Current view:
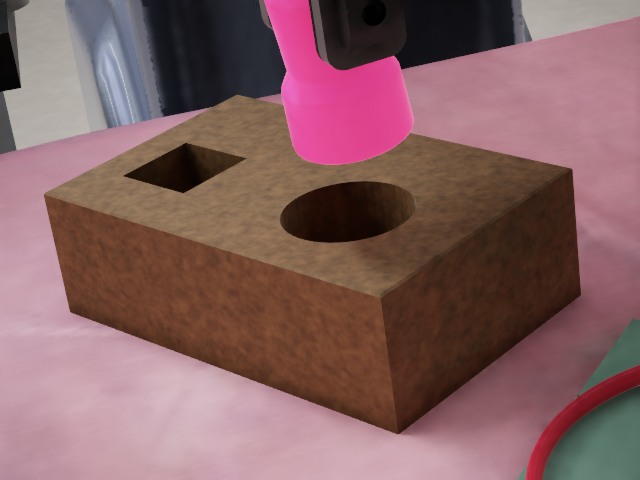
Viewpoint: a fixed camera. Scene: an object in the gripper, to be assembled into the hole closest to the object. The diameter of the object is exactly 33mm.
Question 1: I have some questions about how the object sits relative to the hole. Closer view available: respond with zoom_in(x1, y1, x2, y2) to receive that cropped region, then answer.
zoom_in(110, 0, 460, 350)
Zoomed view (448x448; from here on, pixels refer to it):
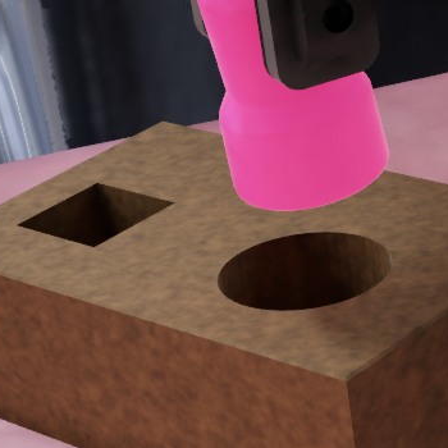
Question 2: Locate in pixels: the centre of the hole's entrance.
(304, 269)
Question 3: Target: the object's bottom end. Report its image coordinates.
(313, 177)
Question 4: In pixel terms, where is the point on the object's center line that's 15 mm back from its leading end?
(297, 112)
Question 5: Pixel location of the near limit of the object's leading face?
(318, 210)
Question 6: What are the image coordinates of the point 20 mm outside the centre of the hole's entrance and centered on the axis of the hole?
(293, 187)
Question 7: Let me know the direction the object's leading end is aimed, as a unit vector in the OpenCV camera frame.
[0.22, 0.86, 0.47]
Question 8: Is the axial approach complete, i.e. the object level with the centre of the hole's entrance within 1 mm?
No
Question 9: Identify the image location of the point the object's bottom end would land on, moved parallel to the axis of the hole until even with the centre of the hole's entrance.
(328, 296)
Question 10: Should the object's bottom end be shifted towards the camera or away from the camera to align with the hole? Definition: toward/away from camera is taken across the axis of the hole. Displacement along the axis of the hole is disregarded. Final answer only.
Away
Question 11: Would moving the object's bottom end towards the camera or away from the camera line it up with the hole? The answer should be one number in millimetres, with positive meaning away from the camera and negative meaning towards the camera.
+14.9
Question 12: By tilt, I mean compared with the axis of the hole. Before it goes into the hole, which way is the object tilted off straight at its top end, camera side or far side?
Camera side
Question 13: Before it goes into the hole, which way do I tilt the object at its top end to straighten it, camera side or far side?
Far side
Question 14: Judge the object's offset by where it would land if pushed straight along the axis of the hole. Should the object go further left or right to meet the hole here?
left
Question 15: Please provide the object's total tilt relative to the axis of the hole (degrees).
5.9 degrees
